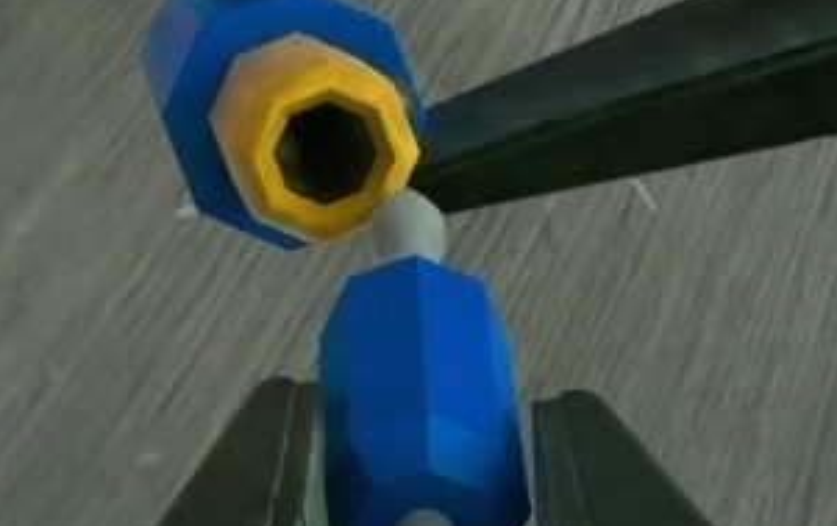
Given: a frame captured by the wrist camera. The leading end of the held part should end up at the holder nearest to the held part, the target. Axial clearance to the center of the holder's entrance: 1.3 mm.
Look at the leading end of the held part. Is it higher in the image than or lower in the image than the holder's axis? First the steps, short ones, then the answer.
Leading end at (404, 199), holder at (328, 155)
Gap along the axis ≈ 1.3 mm
Pushed straight in, it lands at (401, 195)
Its miss has a component of 41.3 px down in the image
Scale that way ≈ 16.49 px/mm
Offset = 41.3 / 16.49 = 2.5 mm
=> Lower
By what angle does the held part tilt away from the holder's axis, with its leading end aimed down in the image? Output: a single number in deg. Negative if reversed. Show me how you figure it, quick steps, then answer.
Leading end at (404, 199)
30 mm back along its center line: (420, 472)
If it were straight, that would be at (499, 326)
The difference has a component of 150.6 px down in the image
At about 21.48 px/mm, that's 150.6 / 21.48 = 7.0 mm
Its tail end leans asin(7.0 / 30) = 13° that way, so its leading end points up in the image
=> -13
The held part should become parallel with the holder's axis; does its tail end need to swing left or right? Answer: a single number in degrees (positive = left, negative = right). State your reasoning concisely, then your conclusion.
Leading end at (404, 199)
30 mm back along its center line: (420, 472)
If it were straight, that would be at (499, 326)
The difference has a component of 74.1 px left
At about 21.56 px/mm, that's 74.1 / 21.56 = 3.4 mm
Its tail end leans asin(3.4 / 30) = 7° that way, so its leading end points right
=> -7
